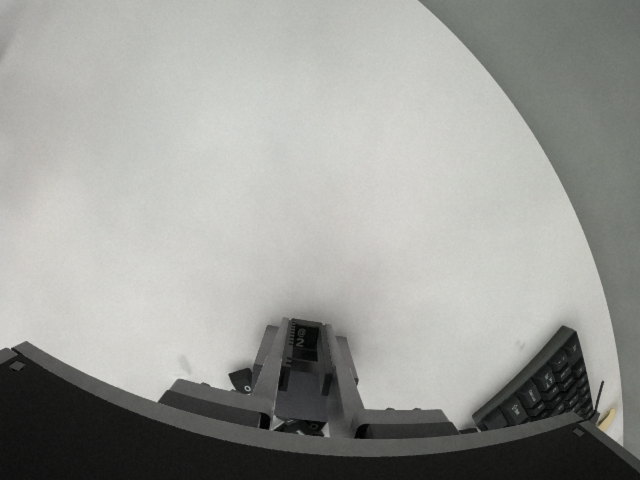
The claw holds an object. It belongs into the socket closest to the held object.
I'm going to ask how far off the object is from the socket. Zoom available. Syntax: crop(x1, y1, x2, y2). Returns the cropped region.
crop(230, 290, 330, 390)
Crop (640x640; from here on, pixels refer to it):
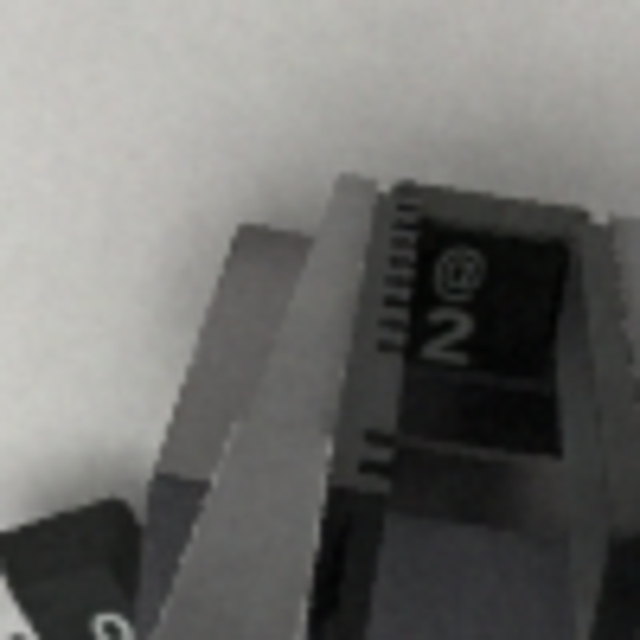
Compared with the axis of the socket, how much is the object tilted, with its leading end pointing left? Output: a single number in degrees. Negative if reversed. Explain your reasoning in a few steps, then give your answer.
Leading end at (461, 386)
10 mm back along its center line: (478, 287)
If it were straight, that would be at (479, 291)
The difference has a component of 1.1 px left
At about 11.21 px/mm, that's 1.1 / 11.21 = 0.1 mm
Its back end leans asin(0.1 / 10) = 1° that way, so its leading end points right
So: -1
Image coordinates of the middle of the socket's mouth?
(499, 404)
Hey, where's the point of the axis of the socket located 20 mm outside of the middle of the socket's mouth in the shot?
(537, 209)
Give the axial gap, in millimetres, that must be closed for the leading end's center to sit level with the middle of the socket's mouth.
1.2 mm
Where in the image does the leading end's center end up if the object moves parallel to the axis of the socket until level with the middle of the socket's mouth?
(459, 397)
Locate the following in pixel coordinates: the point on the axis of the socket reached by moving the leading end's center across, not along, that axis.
(501, 393)
